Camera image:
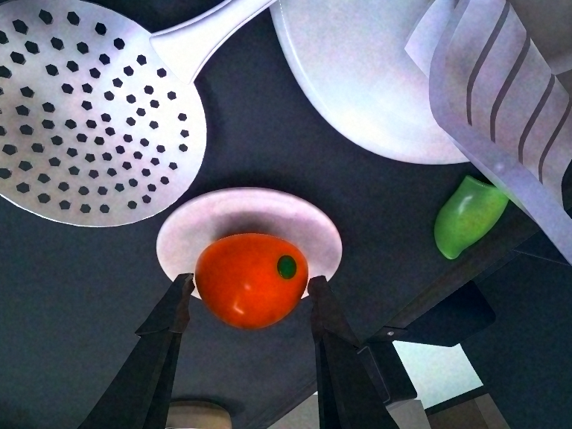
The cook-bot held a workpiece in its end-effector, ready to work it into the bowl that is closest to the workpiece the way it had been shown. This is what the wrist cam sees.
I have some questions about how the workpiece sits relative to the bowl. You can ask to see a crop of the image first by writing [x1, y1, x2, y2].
[110, 140, 390, 420]
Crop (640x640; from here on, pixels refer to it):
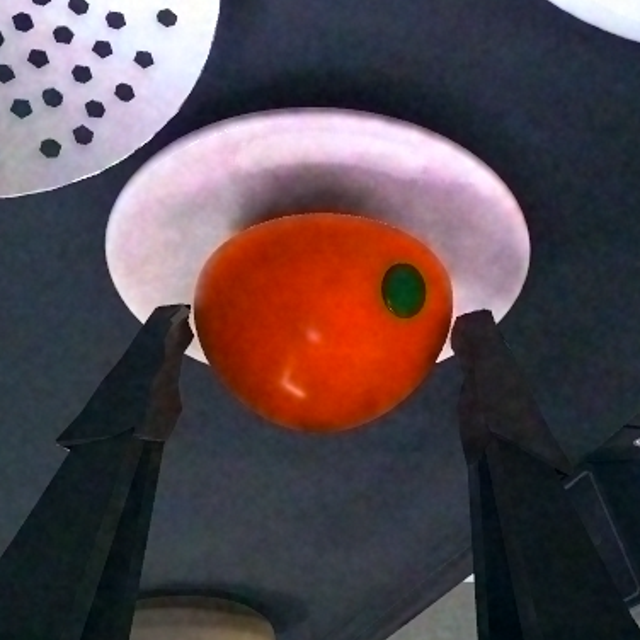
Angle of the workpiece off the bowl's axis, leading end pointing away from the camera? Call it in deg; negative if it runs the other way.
1
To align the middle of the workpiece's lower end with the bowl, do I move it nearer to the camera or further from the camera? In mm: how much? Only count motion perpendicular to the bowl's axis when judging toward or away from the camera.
3.6 mm further
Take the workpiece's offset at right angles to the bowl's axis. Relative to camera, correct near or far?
Far
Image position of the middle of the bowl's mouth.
(323, 282)
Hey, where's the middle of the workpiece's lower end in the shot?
(326, 302)
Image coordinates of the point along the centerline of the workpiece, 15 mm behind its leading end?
(323, 359)
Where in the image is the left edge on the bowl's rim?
(128, 278)
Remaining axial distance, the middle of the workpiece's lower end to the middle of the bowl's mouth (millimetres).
8.5 mm
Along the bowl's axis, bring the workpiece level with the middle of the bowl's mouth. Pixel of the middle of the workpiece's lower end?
(327, 272)
